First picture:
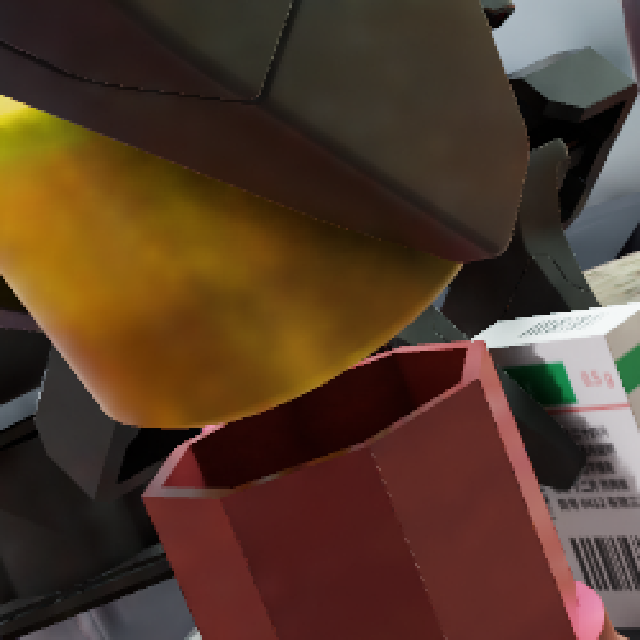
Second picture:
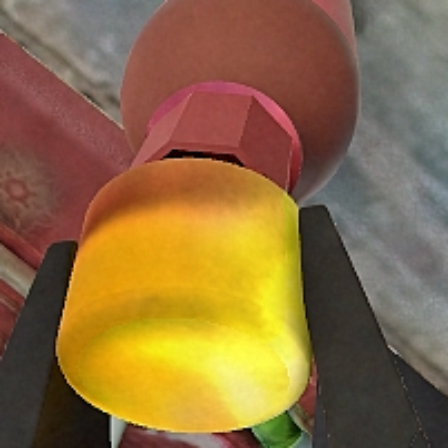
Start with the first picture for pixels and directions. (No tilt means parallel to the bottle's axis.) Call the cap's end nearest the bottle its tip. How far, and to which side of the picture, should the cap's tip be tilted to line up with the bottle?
10° to the left

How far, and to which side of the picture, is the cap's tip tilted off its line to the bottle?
10° to the right

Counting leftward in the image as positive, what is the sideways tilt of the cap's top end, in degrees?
10°

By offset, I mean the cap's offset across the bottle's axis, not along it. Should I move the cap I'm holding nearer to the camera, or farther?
I should move it nearer.

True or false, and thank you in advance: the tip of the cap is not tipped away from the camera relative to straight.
False

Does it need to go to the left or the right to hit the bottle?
left
